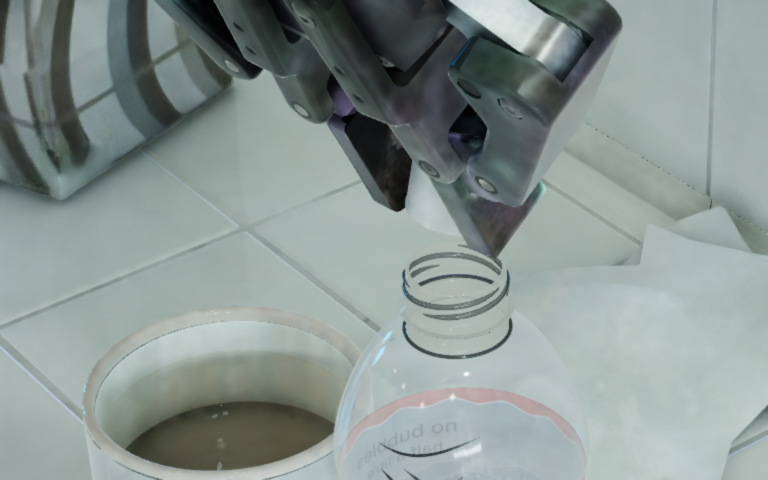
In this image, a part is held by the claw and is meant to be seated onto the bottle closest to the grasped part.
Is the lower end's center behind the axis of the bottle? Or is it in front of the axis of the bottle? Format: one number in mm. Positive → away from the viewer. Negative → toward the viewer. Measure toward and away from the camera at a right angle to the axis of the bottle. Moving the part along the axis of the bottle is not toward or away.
4.3

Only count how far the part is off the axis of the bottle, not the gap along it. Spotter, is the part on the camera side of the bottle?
No

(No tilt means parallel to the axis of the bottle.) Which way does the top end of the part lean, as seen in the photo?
Right

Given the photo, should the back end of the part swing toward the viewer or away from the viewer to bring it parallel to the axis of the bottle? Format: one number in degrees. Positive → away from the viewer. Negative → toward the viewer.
-5

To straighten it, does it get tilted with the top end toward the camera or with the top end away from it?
Top toward

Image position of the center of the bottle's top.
(455, 266)

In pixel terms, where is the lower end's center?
(459, 211)

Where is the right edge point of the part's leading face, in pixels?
(514, 217)

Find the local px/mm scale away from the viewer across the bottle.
2.3

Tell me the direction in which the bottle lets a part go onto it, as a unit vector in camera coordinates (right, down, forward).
[0.04, 0.84, 0.54]

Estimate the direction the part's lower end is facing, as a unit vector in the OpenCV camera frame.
[-0.12, 0.88, 0.47]

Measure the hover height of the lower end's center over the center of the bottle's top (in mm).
12.7 mm

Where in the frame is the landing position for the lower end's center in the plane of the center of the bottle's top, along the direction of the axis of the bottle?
(460, 256)
